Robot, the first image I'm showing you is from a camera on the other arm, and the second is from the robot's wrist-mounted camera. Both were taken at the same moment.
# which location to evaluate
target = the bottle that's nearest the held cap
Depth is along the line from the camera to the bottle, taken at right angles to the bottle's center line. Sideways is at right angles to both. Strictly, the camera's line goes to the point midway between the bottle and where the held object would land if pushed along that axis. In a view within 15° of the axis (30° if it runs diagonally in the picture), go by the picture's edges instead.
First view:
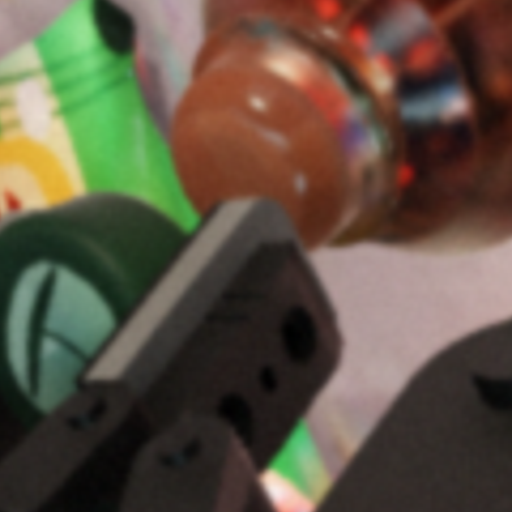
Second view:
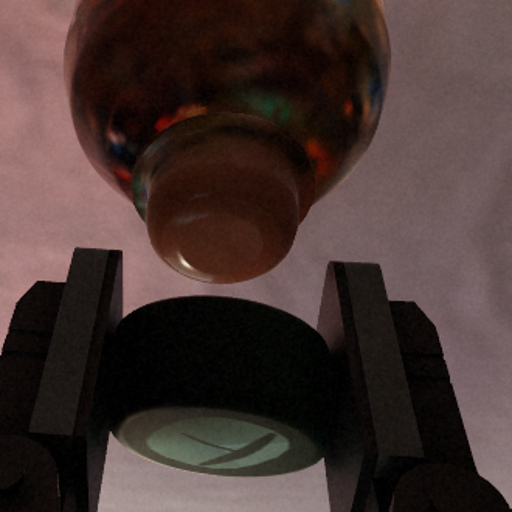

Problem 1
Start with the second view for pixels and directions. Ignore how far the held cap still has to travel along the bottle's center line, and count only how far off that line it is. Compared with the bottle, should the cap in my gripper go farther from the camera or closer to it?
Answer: It should go farther from the camera.

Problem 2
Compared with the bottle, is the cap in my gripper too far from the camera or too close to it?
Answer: It's too close to the camera.

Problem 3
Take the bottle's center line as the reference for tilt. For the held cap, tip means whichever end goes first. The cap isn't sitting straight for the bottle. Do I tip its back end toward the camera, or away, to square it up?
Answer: Toward

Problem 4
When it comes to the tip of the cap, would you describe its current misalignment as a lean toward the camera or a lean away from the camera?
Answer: Toward

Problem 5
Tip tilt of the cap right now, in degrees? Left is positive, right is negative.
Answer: -2°

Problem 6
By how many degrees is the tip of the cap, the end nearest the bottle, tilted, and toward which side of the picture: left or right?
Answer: 2° to the right
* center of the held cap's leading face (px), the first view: (144, 312)
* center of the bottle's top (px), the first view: (232, 185)
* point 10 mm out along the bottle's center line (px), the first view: (189, 224)
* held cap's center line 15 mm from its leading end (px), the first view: (66, 346)
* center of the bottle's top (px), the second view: (222, 245)
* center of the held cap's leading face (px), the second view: (220, 339)
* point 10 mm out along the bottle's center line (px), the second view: (222, 289)
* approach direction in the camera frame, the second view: [0.06, -0.67, 0.74]
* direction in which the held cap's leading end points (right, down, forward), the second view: [0.09, -0.84, 0.54]
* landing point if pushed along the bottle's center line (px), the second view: (220, 227)
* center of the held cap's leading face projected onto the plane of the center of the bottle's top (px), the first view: (247, 215)
